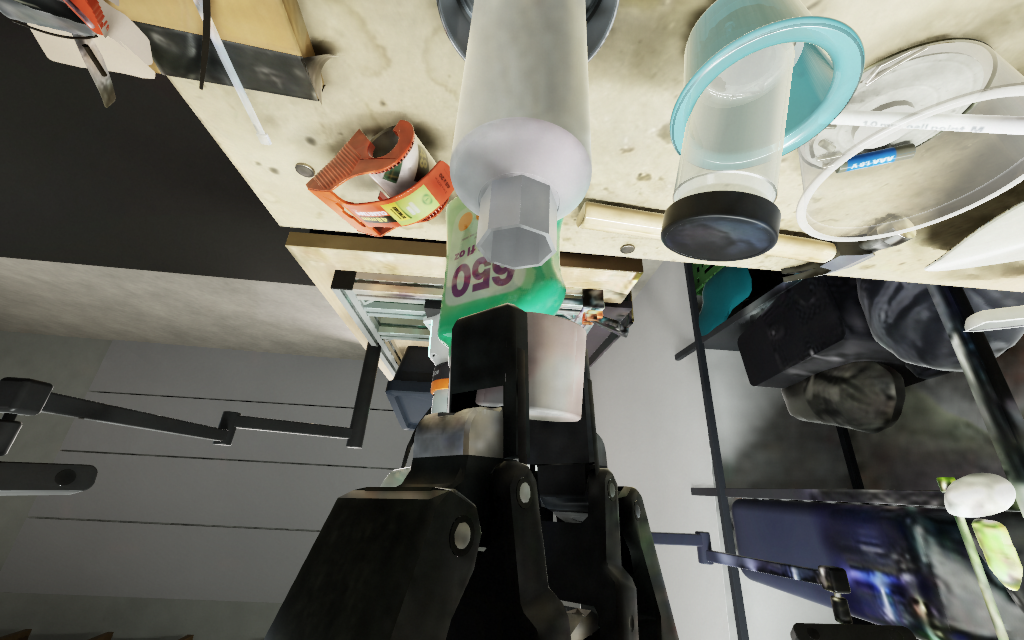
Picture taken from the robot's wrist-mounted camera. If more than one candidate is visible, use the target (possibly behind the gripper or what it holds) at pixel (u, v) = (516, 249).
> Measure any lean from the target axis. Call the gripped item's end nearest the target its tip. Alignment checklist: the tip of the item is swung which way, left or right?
right
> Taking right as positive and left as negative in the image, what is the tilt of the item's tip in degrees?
4°
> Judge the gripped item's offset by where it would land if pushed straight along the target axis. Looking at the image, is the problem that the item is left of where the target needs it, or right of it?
It's right of it.
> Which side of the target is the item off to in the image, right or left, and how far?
Right, 6 mm
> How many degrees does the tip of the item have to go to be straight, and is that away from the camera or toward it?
5°, away from the camera
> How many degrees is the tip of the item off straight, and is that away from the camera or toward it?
5°, toward the camera
